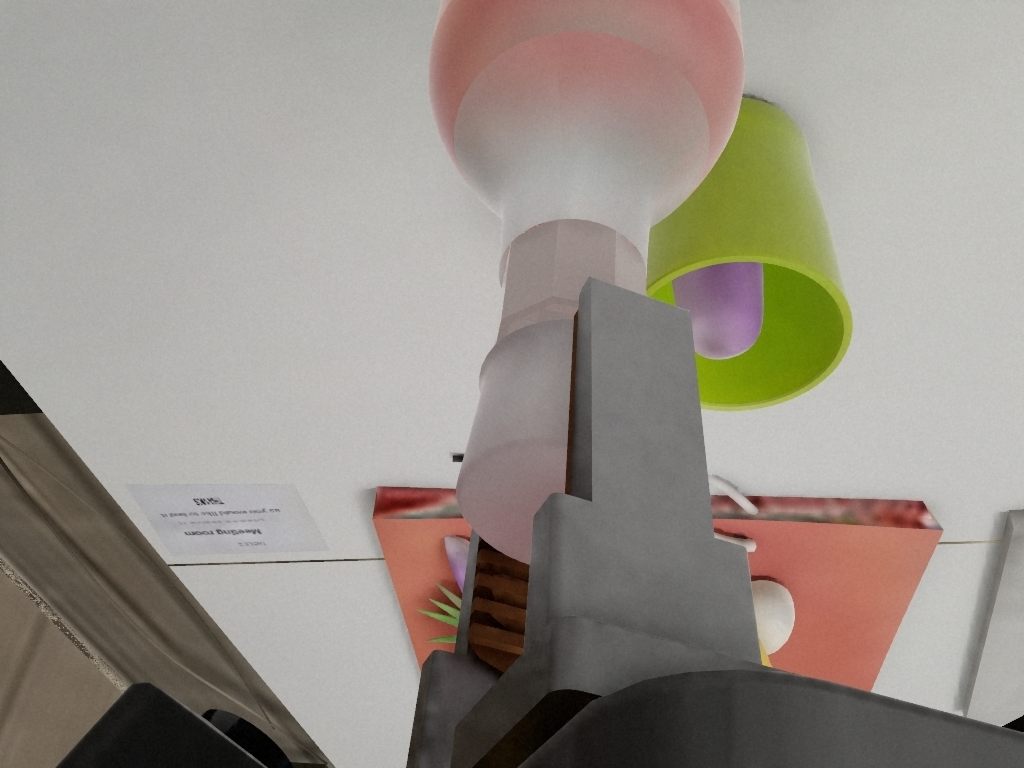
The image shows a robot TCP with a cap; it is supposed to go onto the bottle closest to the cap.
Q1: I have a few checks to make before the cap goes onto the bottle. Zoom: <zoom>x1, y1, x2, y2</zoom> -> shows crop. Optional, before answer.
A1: <zoom>400, 240, 740, 580</zoom>
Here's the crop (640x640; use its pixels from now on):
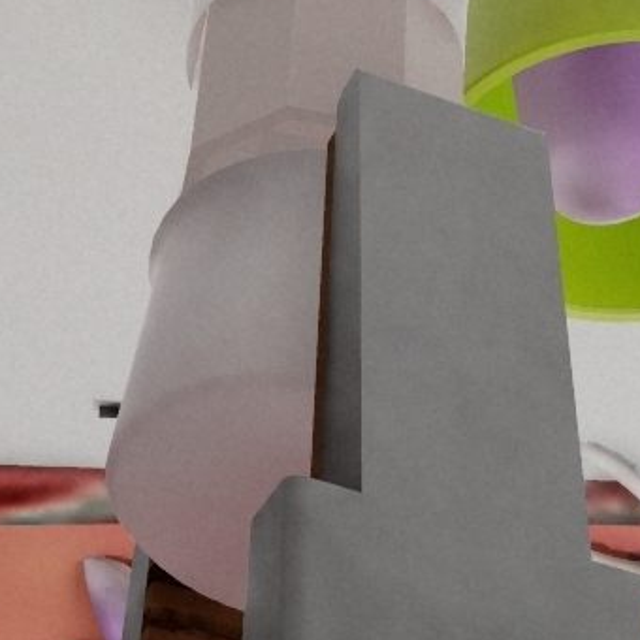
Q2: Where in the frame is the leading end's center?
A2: [340, 295]
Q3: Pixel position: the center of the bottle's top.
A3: [315, 211]
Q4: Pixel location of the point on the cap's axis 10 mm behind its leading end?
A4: [324, 388]
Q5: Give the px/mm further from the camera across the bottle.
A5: 8.2
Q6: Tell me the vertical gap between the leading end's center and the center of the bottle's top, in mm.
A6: 9
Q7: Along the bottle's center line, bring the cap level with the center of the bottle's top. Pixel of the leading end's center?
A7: [345, 213]
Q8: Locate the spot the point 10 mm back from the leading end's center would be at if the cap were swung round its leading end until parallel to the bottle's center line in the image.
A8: [335, 393]
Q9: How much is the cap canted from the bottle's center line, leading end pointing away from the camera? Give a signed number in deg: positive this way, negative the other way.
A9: 2
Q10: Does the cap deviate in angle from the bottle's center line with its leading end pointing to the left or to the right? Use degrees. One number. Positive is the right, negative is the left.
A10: 5
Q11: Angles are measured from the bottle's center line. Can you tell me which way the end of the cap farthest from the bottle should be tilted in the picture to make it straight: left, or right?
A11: Right
